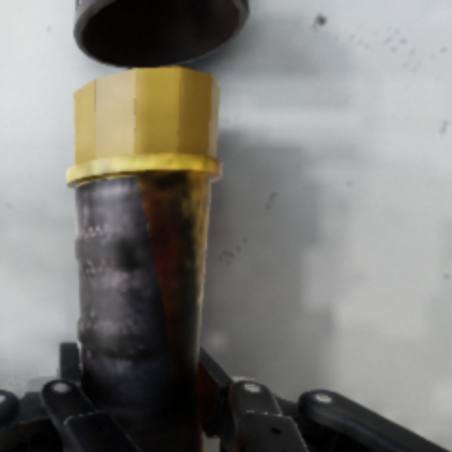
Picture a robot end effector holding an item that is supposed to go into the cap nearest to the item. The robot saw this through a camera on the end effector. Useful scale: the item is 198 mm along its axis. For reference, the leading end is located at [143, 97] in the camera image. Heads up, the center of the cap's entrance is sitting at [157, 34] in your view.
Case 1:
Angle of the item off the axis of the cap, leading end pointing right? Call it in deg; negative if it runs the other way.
-1
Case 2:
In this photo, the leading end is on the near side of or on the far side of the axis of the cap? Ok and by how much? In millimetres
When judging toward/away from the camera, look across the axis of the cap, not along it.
near side, 1 mm
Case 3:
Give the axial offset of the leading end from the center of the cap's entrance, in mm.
18 mm
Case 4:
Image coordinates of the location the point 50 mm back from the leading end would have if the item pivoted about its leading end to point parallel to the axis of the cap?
[138, 256]
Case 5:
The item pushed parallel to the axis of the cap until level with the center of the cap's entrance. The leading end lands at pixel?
[145, 34]
